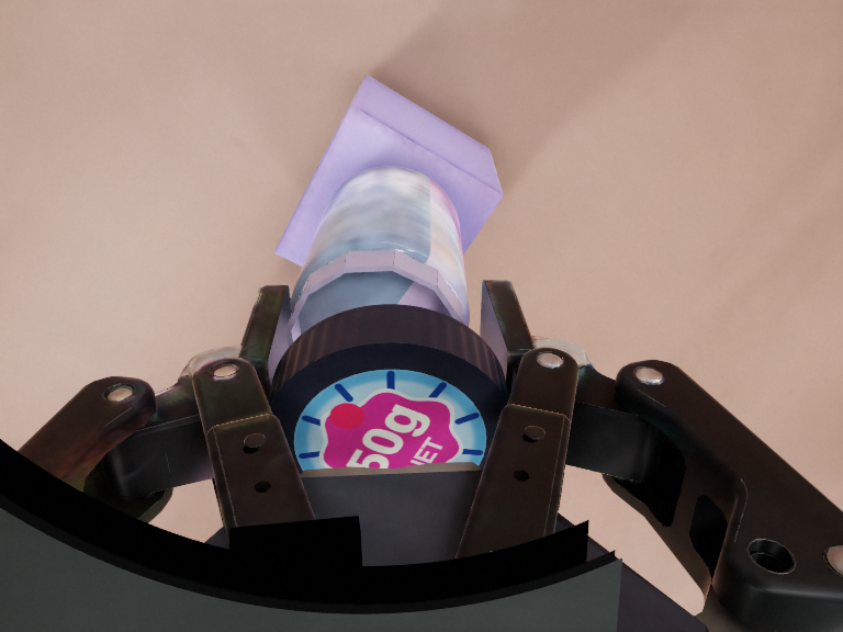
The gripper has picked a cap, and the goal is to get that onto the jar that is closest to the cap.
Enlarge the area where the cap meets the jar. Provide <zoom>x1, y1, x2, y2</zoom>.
<zoom>200, 200, 600, 600</zoom>
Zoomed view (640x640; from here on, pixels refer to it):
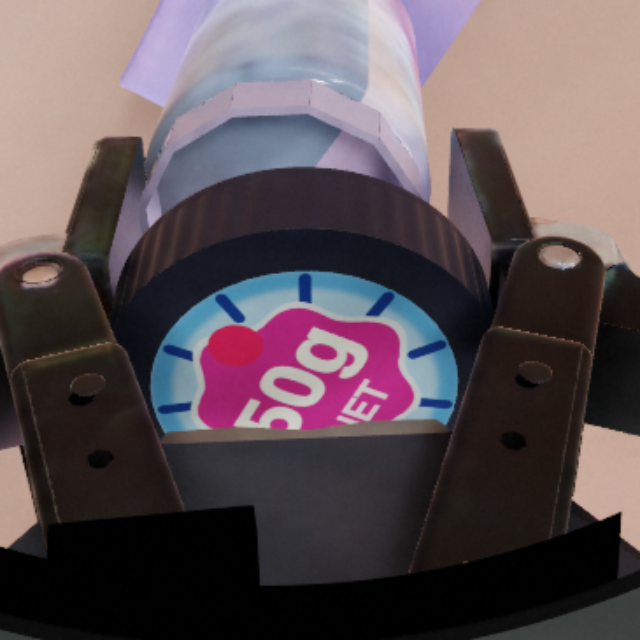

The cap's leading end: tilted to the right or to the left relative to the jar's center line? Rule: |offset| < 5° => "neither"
neither

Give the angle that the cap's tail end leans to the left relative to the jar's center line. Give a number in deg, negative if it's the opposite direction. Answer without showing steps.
-3.6

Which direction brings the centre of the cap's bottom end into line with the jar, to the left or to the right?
left

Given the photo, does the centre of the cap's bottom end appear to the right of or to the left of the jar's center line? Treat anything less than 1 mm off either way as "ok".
right

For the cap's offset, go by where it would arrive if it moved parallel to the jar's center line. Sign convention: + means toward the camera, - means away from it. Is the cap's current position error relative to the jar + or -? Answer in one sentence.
The error is +.

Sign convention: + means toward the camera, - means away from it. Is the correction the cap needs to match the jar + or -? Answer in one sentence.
The correction is -.

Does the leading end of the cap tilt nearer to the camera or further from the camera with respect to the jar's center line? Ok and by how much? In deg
3.9° nearer

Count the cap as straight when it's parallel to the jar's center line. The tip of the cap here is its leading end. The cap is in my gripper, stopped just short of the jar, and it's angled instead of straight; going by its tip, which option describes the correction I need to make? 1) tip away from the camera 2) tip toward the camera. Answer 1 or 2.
1

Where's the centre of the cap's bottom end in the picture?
(303, 323)

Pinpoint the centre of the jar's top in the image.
(282, 233)

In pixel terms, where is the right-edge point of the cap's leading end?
(486, 334)

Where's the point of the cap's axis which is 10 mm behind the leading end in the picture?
(303, 373)

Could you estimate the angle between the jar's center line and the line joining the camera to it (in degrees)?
31.9

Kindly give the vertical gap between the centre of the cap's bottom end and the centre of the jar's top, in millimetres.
23.7

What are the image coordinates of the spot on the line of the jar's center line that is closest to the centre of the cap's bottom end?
(270, 323)

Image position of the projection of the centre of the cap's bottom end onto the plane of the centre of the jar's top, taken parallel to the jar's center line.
(311, 233)
